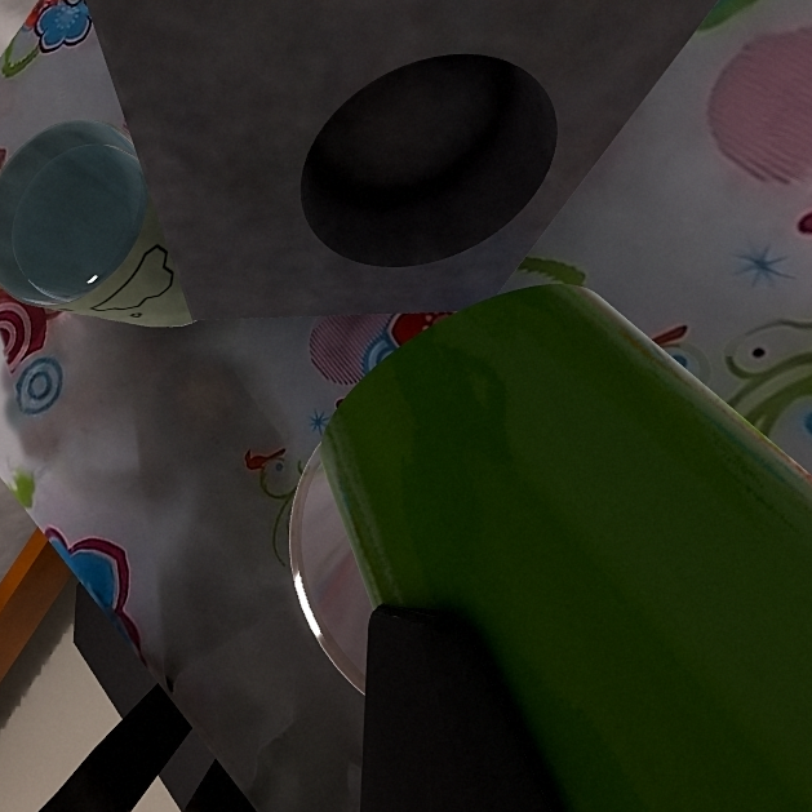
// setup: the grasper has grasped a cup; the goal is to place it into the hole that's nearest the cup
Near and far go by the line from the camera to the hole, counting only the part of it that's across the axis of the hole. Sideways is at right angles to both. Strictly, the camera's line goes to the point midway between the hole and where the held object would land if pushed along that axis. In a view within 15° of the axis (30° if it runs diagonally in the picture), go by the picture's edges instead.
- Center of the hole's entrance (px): [424, 187]
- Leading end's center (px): [467, 406]
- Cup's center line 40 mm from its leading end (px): [677, 719]
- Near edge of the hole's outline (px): [392, 70]
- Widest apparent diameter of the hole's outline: 271 px
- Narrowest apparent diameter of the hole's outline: 192 px
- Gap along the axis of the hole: 46 mm
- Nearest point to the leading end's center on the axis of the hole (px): [491, 389]
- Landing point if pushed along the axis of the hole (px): [410, 213]
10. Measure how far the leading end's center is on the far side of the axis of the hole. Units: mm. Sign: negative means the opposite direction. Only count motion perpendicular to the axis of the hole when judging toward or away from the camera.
+6
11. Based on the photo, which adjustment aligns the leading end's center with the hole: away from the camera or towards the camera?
Towards
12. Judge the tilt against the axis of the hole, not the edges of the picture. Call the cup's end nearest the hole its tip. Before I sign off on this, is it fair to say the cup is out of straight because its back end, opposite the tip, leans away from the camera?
No
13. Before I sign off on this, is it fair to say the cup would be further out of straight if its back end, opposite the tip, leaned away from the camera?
No
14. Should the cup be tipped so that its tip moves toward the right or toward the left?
Its tip should move toward the right.
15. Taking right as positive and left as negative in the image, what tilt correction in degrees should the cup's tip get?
17°
